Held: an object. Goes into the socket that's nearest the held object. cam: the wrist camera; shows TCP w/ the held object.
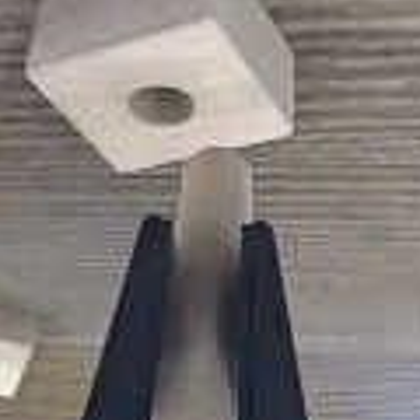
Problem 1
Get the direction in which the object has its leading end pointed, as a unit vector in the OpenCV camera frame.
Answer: [0.19, -0.51, 0.84]
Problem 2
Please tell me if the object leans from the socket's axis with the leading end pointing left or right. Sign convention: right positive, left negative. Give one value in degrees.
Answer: 1
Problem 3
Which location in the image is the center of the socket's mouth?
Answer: (160,108)
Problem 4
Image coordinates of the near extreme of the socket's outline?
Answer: (161,87)
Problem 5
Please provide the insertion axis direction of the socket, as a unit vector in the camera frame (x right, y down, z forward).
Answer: [0.15, -0.82, 0.55]
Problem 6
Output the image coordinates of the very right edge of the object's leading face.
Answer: (251,176)
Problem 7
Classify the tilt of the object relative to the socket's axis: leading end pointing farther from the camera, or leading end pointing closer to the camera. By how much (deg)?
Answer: farther, 25 degrees
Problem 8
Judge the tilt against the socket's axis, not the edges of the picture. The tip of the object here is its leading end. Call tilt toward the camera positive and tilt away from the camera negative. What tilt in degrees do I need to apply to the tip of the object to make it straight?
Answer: +25°
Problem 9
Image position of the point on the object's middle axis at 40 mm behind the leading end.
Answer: (201,396)
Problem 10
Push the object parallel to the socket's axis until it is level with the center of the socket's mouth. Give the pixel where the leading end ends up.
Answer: (222,91)
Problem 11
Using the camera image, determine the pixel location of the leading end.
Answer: (217,172)
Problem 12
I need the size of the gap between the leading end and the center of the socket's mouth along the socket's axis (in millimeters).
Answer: 13.7 mm
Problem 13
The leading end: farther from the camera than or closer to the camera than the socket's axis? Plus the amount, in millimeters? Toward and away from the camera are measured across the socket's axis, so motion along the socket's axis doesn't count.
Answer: closer, 5.2 mm
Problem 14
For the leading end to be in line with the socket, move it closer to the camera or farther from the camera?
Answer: farther
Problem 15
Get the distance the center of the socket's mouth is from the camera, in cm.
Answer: 13.8 cm
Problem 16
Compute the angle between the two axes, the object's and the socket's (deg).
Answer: 25 degrees
